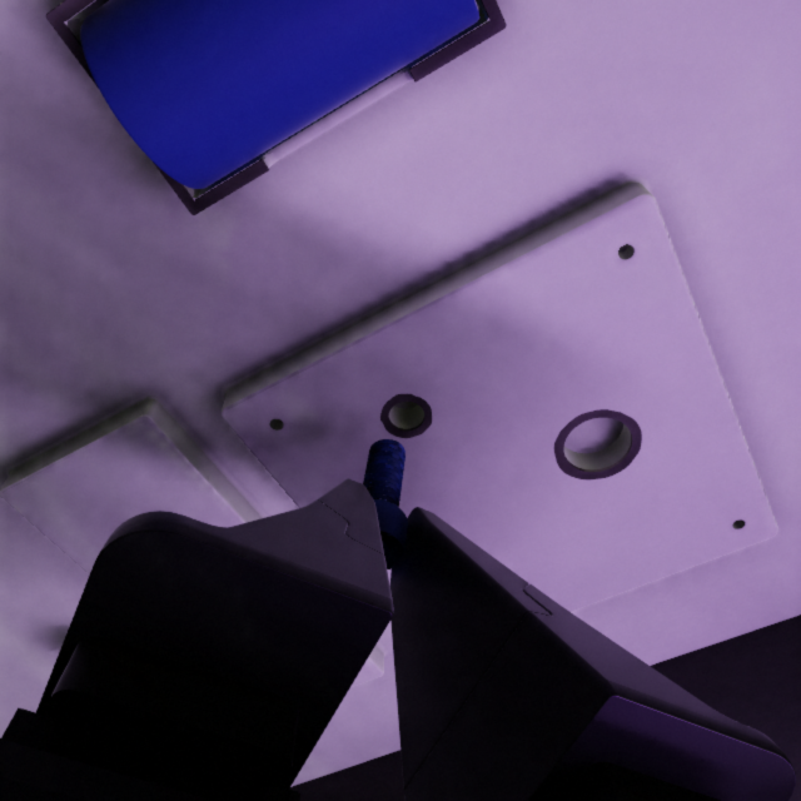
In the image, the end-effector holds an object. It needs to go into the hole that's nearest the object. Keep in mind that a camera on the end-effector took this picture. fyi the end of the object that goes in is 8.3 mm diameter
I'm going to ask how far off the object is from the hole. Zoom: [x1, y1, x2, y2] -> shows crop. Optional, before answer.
[260, 330, 450, 520]
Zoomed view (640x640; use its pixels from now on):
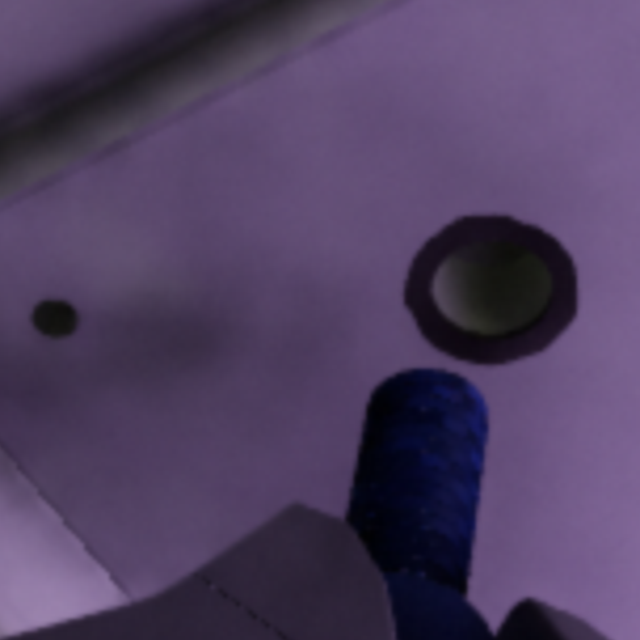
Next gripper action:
Tilt the object's back end 6 degrees right and 6 degrees towards the camera, pivoting on its leading end. Shift the object 5 mm right and 1 mm away from the camera. Then slide it straight in.
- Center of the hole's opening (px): (492, 291)
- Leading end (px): (428, 413)
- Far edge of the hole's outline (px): (492, 341)
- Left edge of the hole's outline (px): (431, 292)
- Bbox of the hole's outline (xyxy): [431, 240, 553, 341]
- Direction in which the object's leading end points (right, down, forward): [0.10, -0.63, 0.77]
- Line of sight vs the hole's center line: 34 degrees
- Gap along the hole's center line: 15 mm
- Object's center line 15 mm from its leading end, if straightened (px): (428, 560)
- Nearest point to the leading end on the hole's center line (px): (497, 420)
